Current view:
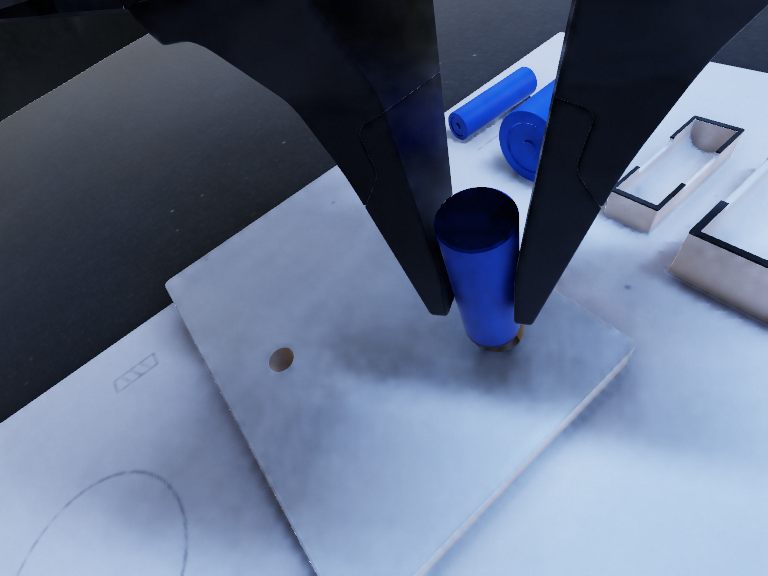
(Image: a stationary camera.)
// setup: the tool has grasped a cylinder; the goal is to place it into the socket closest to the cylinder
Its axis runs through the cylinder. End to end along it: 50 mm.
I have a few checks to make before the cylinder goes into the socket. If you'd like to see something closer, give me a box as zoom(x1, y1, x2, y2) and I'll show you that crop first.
zoom(330, 150, 650, 470)
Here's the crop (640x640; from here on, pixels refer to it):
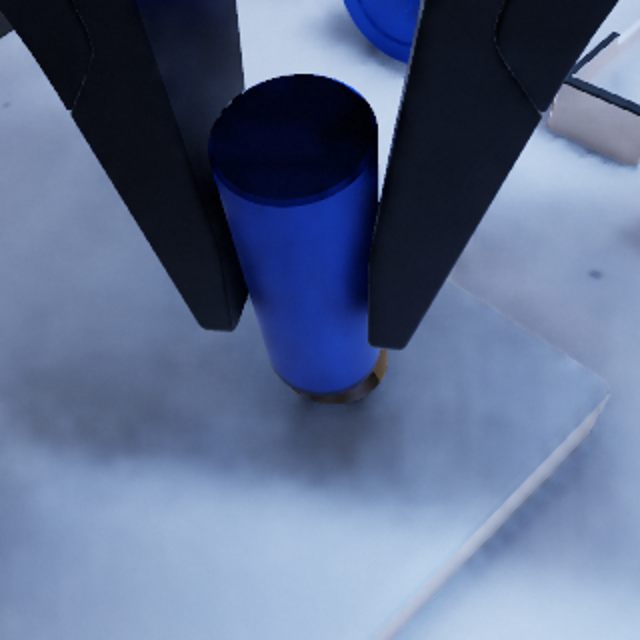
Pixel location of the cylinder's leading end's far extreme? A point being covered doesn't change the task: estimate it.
(320, 297)
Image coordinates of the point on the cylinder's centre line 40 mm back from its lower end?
(300, 194)
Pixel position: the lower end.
(322, 346)
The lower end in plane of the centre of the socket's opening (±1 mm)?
no
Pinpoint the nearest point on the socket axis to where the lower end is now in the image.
(330, 326)
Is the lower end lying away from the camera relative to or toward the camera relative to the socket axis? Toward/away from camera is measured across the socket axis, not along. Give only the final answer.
toward
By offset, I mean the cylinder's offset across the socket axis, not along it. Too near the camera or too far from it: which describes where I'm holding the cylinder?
Too near the camera.
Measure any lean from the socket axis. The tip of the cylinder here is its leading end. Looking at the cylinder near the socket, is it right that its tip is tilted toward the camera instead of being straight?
No
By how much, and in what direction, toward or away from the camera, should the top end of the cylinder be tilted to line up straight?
6.5° away from the camera
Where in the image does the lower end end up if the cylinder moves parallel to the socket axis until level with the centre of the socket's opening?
(323, 374)
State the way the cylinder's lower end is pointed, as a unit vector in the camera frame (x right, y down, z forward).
[0.28, 0.48, 0.83]
